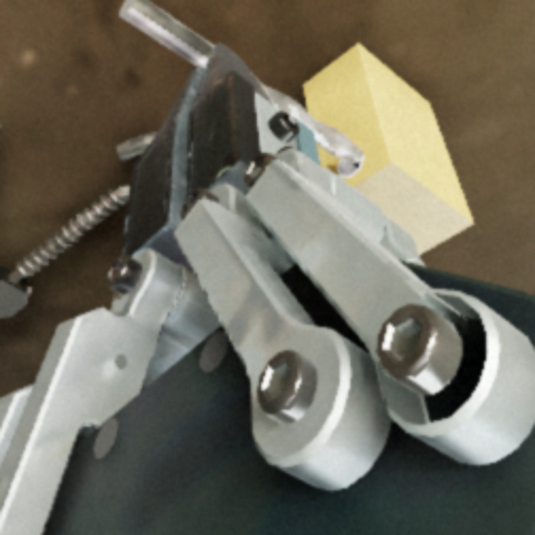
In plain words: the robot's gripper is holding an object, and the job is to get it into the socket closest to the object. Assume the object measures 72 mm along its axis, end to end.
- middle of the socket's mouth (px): (350, 163)
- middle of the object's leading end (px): (354, 155)
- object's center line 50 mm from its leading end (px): (206, 57)
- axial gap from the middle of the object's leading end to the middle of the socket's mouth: 1.9 mm
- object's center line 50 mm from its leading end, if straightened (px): (211, 51)
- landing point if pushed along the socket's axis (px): (359, 159)

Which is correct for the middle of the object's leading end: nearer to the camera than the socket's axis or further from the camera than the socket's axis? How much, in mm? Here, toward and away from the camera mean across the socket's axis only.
nearer, 2.0 mm

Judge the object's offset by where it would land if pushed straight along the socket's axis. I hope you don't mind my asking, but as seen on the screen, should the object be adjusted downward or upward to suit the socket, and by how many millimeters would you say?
Downward, 2.1 mm

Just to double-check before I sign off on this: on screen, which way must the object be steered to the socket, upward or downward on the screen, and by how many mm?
Downward, 2.1 mm

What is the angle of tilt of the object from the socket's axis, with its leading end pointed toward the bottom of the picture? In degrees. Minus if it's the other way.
-2
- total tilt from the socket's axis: 2°
